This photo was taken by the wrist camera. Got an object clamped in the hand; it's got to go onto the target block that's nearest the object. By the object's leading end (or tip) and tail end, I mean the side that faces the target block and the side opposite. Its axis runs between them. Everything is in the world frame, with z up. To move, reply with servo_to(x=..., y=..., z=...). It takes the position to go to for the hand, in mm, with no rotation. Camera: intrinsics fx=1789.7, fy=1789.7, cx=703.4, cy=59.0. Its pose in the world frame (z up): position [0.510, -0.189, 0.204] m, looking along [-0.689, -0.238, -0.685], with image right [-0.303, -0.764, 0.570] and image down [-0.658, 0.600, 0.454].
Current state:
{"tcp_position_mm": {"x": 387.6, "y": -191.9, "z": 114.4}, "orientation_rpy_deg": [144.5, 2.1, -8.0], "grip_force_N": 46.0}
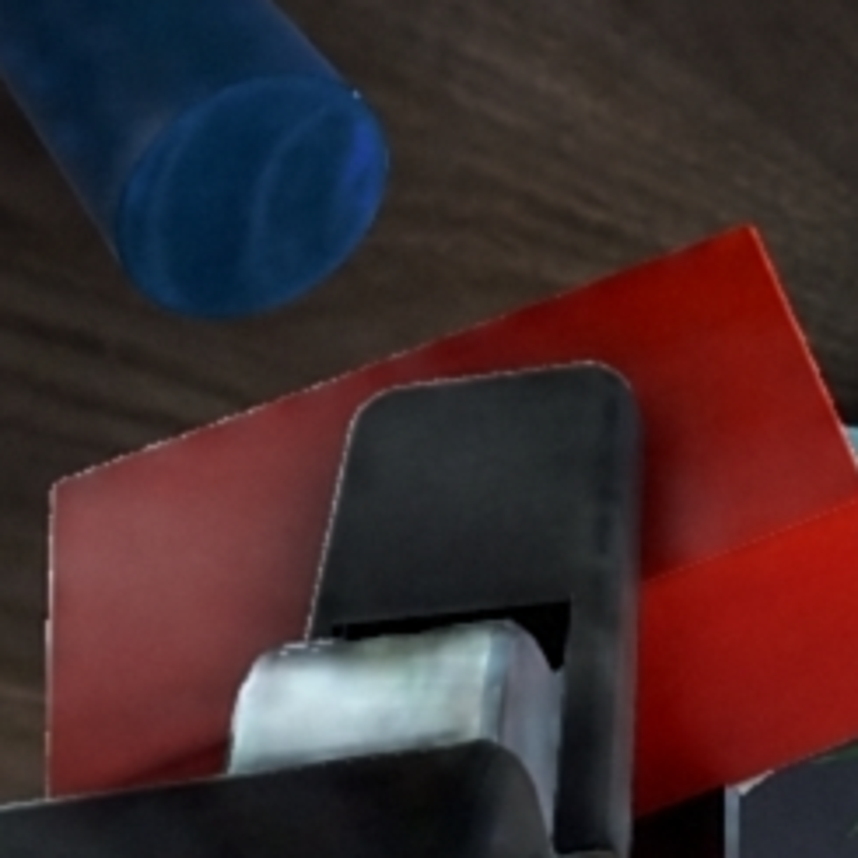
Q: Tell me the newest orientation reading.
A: [144.5, 2.1, -8.0]
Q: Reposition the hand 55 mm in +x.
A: servo_to(x=442.6, y=-191.9, z=114.4)
